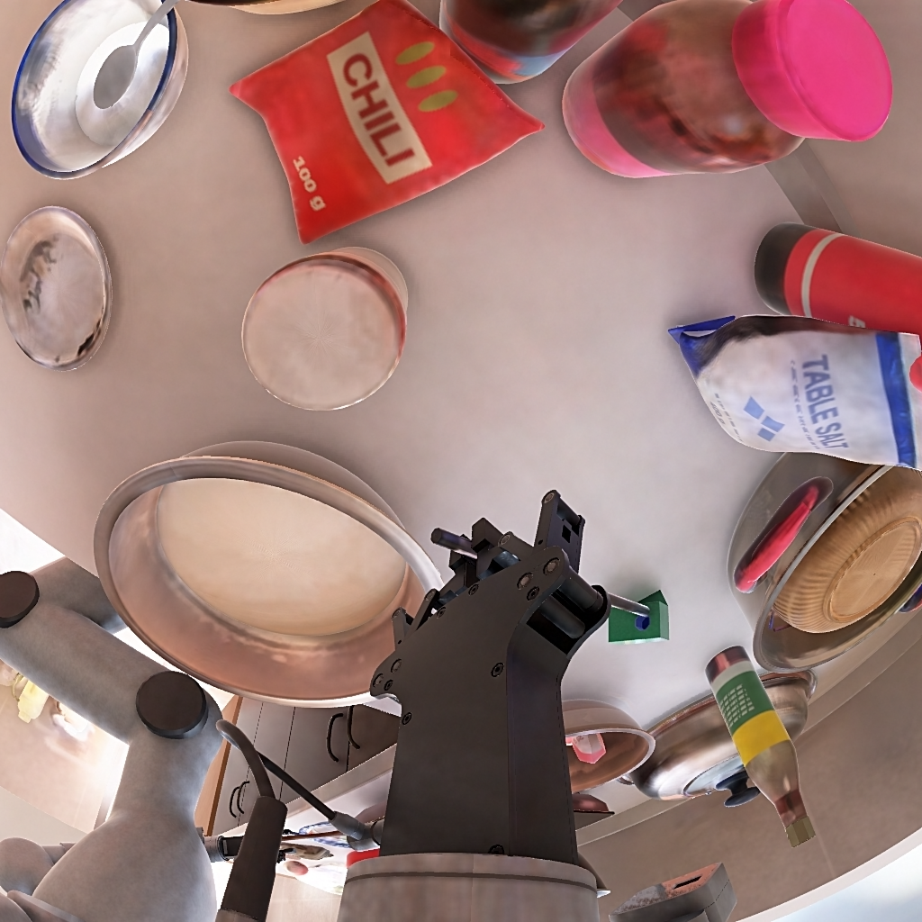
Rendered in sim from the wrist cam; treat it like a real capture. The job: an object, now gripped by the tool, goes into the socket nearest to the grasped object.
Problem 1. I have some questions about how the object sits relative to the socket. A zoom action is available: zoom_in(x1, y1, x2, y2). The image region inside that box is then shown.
zoom_in(600, 560, 700, 660)
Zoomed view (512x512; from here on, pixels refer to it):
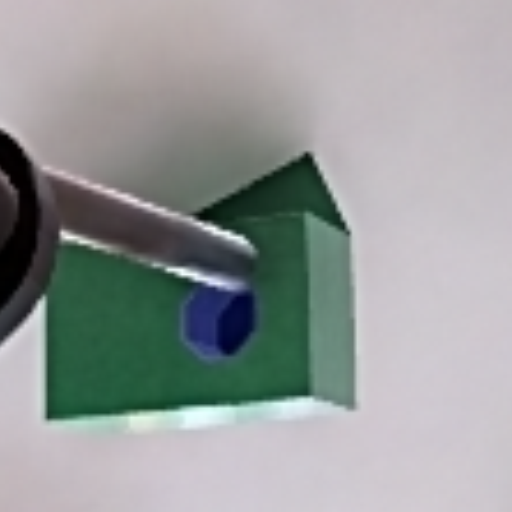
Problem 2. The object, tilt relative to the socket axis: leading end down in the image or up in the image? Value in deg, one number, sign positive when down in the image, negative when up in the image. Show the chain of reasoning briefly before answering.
Leading end at (236, 263)
50 mm back along its center line: (125, 226)
If it were straight, that would be at (127, 216)
The difference has a component of 10.2 px down in the image
At about 7.13 px/mm, that's 10.2 / 7.13 = 1.4 mm
Its rear end leans asin(1.4 / 50) = 2° that way, so its leading end points up in the image
=> -2
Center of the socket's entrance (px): (220, 317)
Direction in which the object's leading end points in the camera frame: [0.64, 0.37, 0.67]
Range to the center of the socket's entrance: 39.9 cm
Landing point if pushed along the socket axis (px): (236, 263)
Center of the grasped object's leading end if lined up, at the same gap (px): (219, 316)
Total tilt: 2°
